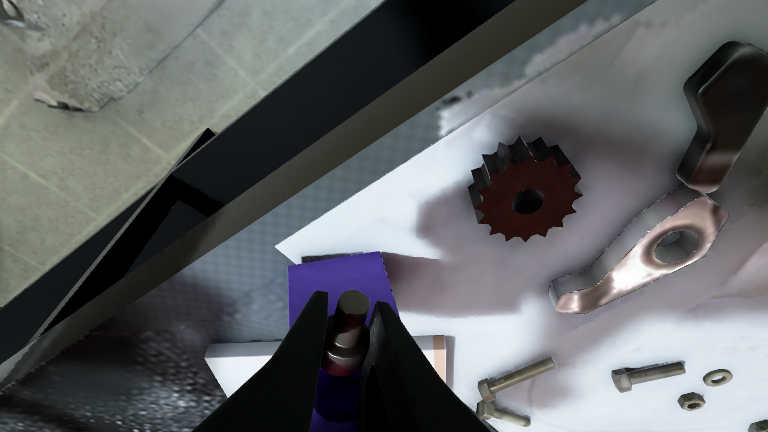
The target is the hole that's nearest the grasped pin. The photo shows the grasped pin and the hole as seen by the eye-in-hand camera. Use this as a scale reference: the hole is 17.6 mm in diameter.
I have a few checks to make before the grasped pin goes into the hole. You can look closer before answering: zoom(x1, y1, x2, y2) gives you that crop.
zoom(180, 202, 410, 432)
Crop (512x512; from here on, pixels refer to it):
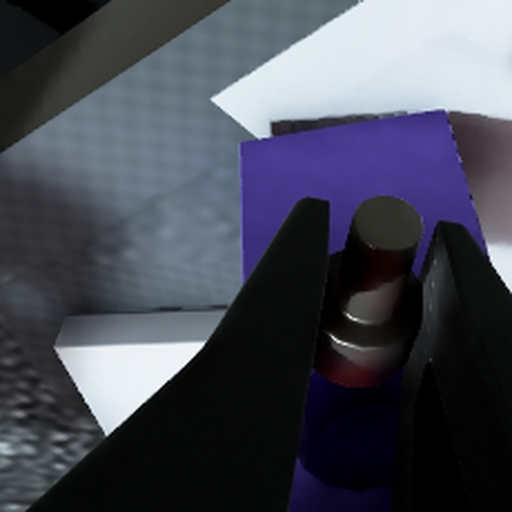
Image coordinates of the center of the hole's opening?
(365, 415)
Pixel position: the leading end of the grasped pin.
(354, 335)
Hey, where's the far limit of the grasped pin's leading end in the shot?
(347, 286)
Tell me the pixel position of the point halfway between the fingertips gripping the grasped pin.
(371, 252)
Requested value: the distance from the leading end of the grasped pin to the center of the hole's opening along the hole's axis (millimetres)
13
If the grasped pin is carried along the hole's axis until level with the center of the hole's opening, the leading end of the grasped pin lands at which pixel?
(366, 401)
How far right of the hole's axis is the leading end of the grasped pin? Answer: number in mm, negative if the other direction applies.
0
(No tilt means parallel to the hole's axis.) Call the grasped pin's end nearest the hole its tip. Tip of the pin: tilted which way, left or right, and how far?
15° to the left
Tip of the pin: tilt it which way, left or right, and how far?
15° to the right
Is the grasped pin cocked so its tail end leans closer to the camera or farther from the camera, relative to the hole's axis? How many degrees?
5 deg closer
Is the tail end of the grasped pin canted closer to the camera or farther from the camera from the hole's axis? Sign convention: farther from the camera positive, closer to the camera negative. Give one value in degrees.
-5
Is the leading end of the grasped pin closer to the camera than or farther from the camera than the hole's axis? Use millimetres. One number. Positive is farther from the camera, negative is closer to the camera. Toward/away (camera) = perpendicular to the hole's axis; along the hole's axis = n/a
2
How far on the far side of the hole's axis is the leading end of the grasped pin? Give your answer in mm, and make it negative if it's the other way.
2
